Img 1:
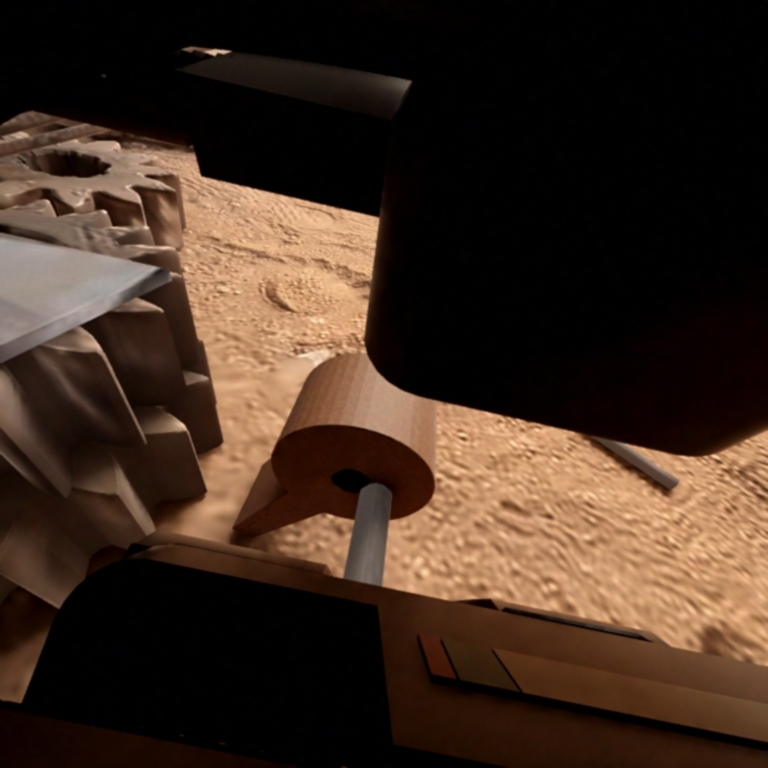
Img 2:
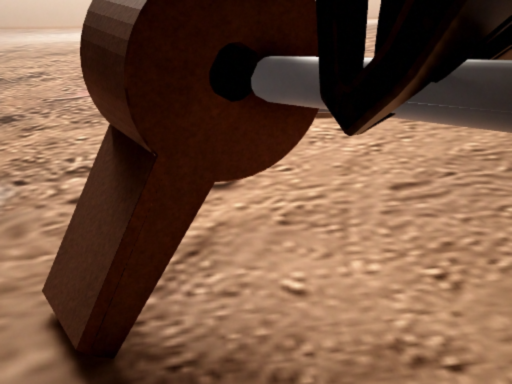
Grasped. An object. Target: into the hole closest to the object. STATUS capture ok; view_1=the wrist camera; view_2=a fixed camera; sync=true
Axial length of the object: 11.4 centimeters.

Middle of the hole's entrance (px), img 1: [351, 481]
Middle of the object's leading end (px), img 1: [375, 494]
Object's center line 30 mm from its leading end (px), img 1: [364, 571]
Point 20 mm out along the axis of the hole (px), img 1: [339, 532]
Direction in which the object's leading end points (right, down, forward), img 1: [0.11, -0.55, 0.83]
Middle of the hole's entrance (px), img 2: [235, 72]
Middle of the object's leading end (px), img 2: [270, 79]
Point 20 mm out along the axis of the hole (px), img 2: [271, 85]
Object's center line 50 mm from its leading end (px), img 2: [379, 86]
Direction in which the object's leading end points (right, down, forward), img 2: [-0.47, -0.17, 0.86]
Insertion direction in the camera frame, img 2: [-0.49, -0.30, 0.82]
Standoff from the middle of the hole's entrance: 0.1 cm
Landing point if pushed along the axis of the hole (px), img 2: [268, 78]
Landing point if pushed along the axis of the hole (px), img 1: [376, 491]

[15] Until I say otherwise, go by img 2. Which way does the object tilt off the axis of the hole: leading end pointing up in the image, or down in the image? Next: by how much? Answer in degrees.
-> Down, 7°

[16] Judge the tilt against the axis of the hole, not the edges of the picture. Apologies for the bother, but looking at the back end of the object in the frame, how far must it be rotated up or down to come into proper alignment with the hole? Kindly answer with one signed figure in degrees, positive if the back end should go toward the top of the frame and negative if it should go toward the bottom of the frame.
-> -7°

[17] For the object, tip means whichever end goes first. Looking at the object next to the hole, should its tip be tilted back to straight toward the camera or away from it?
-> Its tip should be tilted back toward the camera.

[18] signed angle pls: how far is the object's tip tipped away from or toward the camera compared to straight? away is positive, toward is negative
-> +4°

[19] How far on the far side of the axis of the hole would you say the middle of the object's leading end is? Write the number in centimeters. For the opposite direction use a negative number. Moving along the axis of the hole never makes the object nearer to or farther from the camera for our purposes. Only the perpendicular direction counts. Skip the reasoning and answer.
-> 1.1
